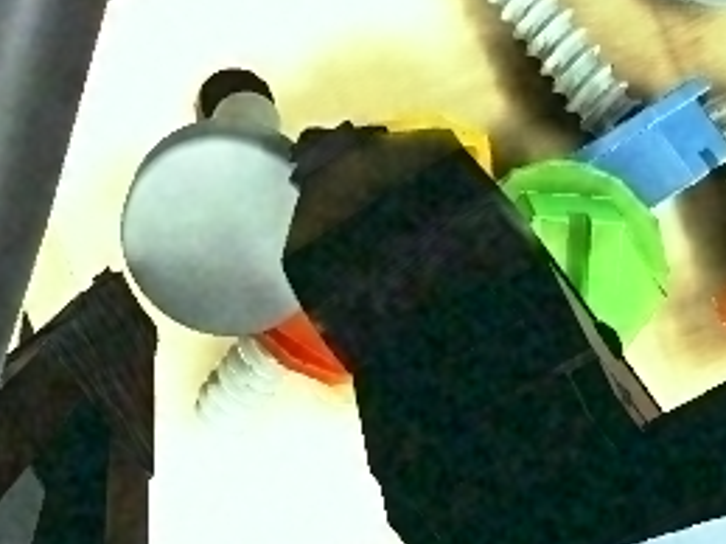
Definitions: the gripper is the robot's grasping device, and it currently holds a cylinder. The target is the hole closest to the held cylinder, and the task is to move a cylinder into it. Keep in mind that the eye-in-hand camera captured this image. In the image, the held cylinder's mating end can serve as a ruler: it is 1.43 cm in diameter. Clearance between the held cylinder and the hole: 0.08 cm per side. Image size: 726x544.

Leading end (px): (246, 125)
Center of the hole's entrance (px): (234, 108)
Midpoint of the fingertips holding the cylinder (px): (223, 219)
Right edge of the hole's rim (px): (275, 109)
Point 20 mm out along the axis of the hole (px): (228, 127)
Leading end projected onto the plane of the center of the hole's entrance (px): (247, 122)

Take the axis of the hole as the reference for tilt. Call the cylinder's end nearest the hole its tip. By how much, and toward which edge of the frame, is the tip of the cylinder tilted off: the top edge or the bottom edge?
7° toward the top edge

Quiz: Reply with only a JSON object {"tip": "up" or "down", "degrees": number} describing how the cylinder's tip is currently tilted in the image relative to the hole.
{"tip": "up", "degrees": 7}

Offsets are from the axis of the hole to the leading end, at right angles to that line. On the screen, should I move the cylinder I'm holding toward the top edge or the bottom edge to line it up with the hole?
top

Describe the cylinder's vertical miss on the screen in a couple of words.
Too far down

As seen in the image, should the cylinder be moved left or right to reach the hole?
Left

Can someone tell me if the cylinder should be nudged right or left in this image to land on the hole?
It should be nudged left.
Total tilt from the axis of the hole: 7 degrees
